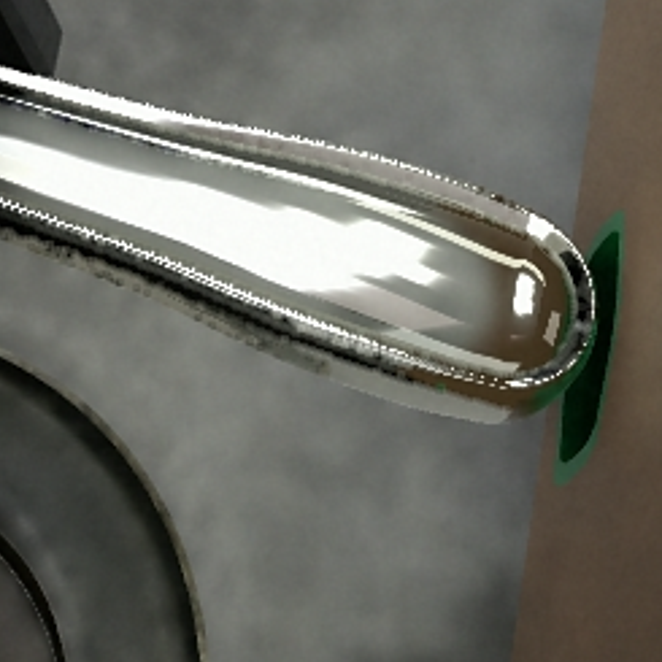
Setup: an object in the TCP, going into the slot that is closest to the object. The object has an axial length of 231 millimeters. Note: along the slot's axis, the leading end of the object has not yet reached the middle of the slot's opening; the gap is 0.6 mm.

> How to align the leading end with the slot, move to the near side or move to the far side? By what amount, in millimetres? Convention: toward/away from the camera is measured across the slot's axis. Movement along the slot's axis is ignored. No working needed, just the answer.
far side, 0.6 mm
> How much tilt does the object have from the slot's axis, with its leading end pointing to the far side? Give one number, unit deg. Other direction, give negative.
3
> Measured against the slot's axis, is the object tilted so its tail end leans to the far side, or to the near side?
near side
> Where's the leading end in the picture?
[586, 339]
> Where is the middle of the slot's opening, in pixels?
[590, 343]
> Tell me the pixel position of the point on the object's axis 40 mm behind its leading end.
[140, 193]
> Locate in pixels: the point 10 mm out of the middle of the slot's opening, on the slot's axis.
[484, 310]
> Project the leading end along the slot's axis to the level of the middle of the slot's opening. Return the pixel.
[592, 341]
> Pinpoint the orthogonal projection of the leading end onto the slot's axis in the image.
[584, 341]
